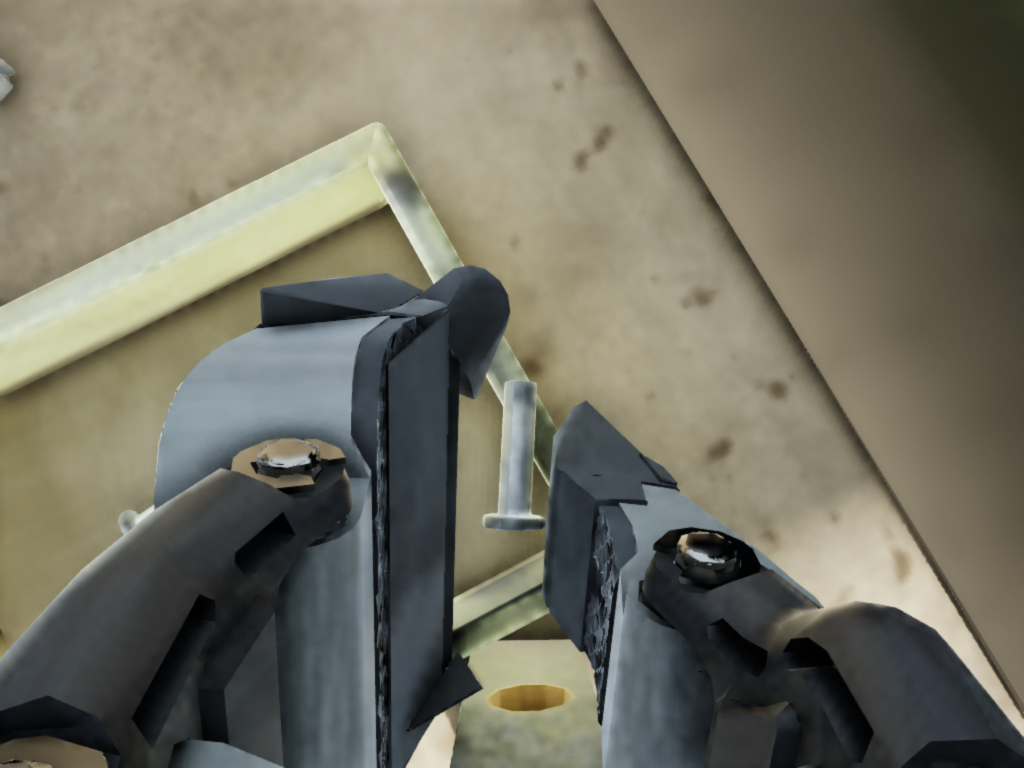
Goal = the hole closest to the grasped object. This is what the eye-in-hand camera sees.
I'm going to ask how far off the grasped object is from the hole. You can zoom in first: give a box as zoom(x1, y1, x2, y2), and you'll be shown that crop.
zoom(310, 208, 870, 768)
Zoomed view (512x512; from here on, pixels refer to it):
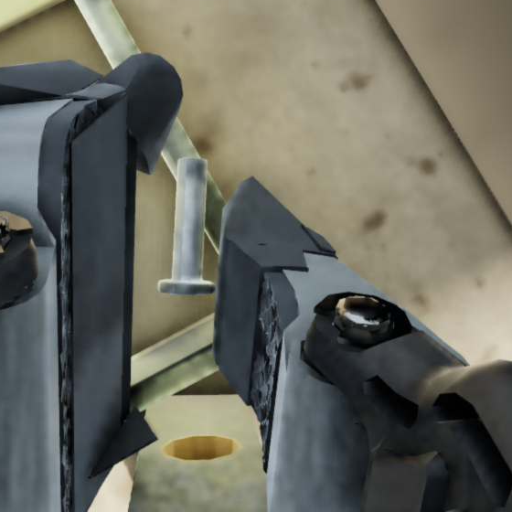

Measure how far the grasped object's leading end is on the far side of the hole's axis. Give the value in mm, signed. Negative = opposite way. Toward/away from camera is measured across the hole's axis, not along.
-0.7

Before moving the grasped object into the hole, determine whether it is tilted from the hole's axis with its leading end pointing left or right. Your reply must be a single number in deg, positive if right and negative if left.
-4

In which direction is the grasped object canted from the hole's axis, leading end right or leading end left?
Left

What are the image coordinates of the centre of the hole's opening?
[200, 447]

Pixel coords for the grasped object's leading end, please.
[186, 292]

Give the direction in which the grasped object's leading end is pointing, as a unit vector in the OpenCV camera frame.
[-0.05, 1.00, -0.07]

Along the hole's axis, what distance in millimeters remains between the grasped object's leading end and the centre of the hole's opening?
25.4 mm

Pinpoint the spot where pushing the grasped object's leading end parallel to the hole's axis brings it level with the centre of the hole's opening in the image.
[188, 448]
